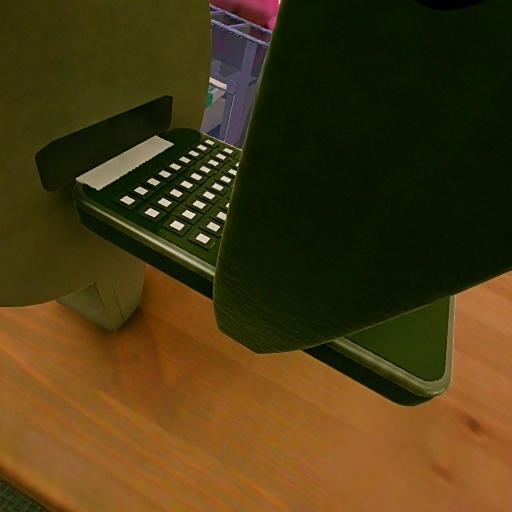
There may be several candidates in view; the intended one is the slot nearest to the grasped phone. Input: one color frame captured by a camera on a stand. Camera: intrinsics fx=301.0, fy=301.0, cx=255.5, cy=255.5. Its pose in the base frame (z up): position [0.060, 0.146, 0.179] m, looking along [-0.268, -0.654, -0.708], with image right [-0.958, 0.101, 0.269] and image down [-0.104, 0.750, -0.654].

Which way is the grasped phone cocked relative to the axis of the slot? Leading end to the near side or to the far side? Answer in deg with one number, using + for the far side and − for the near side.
1
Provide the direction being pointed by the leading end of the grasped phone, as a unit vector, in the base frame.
[0.88, -0.48, -0.02]
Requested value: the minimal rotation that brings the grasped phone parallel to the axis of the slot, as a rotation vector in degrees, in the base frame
[-1, -1, 1]
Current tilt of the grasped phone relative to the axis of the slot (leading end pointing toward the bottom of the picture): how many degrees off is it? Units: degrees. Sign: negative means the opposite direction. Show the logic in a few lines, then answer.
Leading end at (130, 163)
50 mm back along its center line: (272, 231)
If it were straight, that would be at (272, 232)
The difference has a component of 1.1 px toward the top of the picture
At about 3.31 px/mm, that's 1.1 / 3.31 = 0.3 mm
Its tail end leans asin(0.3 / 50) = 0° that way
So: 0
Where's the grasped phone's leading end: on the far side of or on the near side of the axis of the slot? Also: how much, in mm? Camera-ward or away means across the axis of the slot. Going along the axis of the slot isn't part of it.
Far side, 2.0 mm
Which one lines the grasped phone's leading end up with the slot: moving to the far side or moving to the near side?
Near side
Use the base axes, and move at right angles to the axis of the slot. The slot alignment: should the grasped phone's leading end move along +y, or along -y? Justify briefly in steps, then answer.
Move toward the bottom of the picture ≈ -6.2 mm, along [0.29, 0.54, -0.79]
Move to the far side ≈ -2.0 mm, along [-0.37, -0.70, -0.61]
y: -6.2 × 0.54 + -2.0 × -0.7 = -1.9 mm
So: -y
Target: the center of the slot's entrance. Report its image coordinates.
(120, 135)
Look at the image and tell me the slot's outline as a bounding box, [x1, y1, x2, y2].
[35, 95, 172, 191]
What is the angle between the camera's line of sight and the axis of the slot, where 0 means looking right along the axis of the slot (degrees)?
56°
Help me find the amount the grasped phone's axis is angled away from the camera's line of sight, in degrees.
58°
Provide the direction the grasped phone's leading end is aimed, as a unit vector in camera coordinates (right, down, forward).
[-0.89, -0.44, 0.09]
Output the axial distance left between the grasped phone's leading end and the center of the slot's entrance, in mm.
5.2 mm
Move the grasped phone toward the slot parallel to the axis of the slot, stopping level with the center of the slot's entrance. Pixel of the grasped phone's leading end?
(116, 156)
